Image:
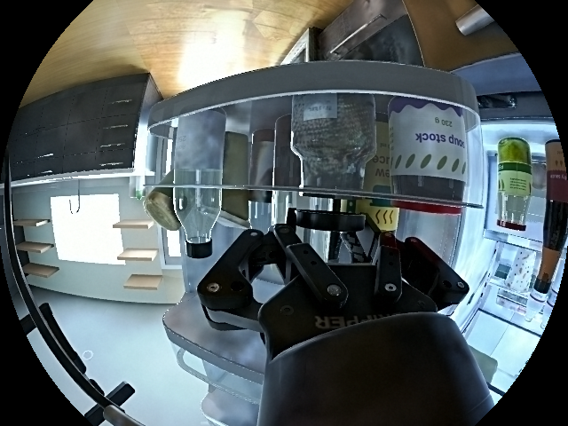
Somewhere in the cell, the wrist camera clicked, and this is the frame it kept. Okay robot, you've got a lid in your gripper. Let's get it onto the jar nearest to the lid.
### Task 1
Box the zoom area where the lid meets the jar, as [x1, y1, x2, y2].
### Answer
[280, 150, 380, 250]
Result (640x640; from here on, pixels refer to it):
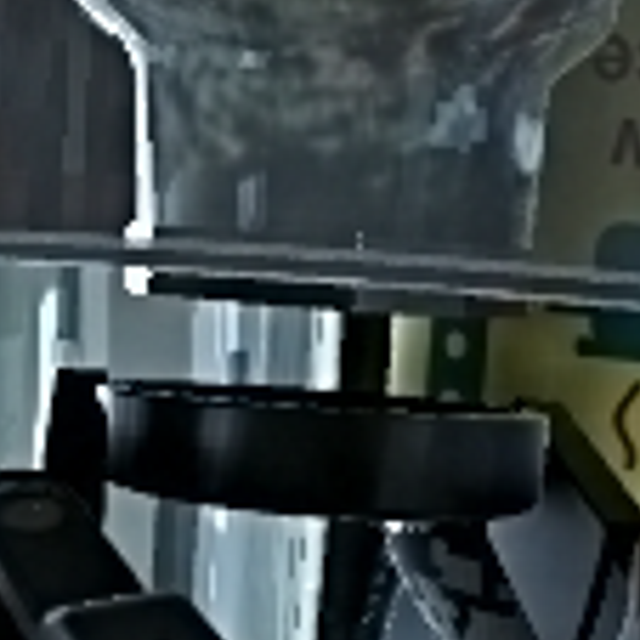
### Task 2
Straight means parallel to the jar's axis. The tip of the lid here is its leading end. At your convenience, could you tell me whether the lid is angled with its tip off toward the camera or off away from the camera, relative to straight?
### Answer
Away
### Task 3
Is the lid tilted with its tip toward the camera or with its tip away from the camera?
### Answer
It's tilted 4.5° with its tip away from the camera.
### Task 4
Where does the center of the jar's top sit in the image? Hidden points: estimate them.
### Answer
(329, 301)
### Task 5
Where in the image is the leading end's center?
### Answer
(321, 396)
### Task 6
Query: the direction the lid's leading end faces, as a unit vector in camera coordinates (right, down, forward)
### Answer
[0.06, -1.00, -0.06]
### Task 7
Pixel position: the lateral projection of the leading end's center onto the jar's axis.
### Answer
(321, 396)
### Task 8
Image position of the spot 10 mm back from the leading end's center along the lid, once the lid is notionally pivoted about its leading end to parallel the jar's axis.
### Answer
(314, 473)
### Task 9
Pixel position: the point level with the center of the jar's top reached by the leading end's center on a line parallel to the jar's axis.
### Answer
(329, 301)
